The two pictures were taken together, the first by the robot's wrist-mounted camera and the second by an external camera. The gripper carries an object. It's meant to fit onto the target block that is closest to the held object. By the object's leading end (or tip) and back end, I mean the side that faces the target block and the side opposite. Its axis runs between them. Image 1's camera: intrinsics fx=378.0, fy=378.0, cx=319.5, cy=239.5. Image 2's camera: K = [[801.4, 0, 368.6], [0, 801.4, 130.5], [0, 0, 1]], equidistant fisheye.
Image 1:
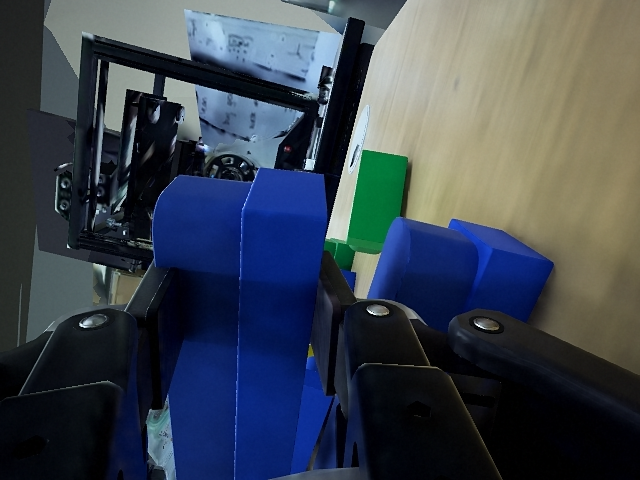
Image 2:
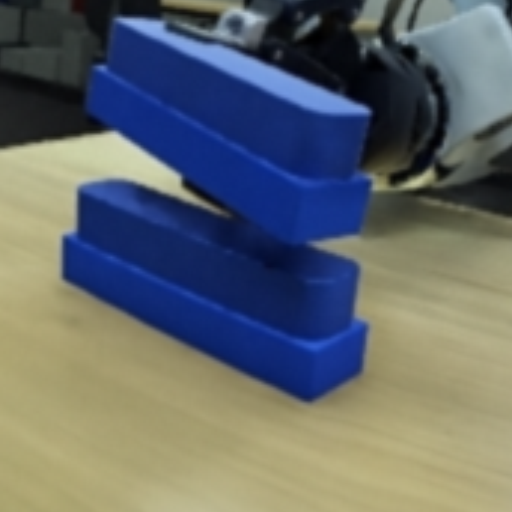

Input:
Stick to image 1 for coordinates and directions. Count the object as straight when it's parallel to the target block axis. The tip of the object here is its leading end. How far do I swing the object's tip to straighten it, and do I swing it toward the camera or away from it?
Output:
4°, away from the camera

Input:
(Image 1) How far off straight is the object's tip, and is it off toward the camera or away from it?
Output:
4°, toward the camera

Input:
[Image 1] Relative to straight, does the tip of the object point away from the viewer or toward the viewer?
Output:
toward

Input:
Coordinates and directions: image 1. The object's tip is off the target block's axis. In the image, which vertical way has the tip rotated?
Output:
Up

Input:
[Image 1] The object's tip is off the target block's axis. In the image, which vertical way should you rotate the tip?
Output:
Down

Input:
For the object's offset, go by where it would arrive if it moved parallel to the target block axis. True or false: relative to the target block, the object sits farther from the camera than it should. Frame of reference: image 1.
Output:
False

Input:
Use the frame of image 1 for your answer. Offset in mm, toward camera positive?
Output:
6 mm

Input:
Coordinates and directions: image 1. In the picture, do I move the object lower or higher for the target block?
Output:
Move it lower in the picture.

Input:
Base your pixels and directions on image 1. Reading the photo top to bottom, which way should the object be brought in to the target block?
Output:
Toward the bottom

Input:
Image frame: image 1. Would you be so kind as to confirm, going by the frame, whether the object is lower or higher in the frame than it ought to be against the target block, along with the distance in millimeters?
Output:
Higher, 2 mm
